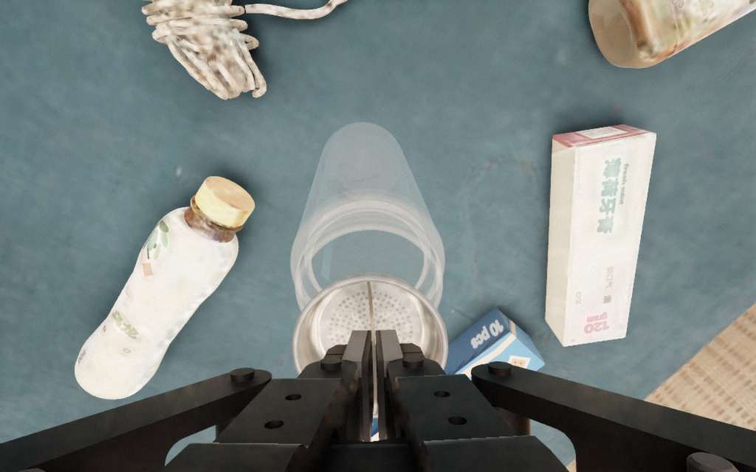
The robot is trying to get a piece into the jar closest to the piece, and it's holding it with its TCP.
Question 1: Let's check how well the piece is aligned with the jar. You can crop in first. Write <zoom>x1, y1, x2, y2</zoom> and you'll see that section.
<zoom>240, 190, 520, 470</zoom>
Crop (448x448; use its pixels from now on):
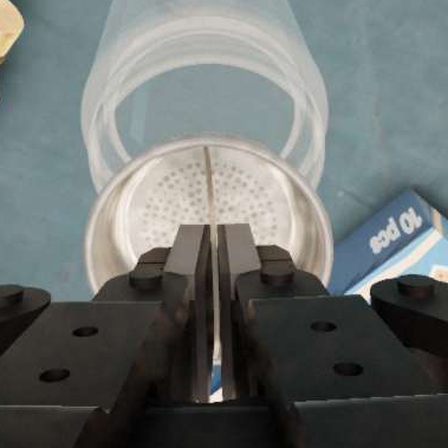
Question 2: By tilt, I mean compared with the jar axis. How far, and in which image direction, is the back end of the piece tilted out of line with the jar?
2° to the left
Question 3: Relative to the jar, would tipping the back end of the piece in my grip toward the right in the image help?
Yes
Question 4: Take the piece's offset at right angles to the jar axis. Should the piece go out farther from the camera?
No
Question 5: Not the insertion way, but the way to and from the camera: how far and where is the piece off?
6 mm too far from the camera
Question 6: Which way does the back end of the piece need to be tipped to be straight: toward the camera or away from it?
The back end needs to be tipped away from the camera.
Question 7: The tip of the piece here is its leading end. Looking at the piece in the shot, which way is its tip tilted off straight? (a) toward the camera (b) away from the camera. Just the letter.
b
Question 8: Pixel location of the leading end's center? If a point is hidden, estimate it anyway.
[209, 223]
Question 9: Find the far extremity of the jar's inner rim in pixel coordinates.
[212, 249]
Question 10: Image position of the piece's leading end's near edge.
[205, 134]
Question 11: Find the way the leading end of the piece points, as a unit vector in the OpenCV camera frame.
[0.00, -0.22, 0.98]
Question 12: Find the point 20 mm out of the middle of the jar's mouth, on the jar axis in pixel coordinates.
[211, 214]
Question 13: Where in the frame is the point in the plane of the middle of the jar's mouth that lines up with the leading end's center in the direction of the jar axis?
[207, 184]
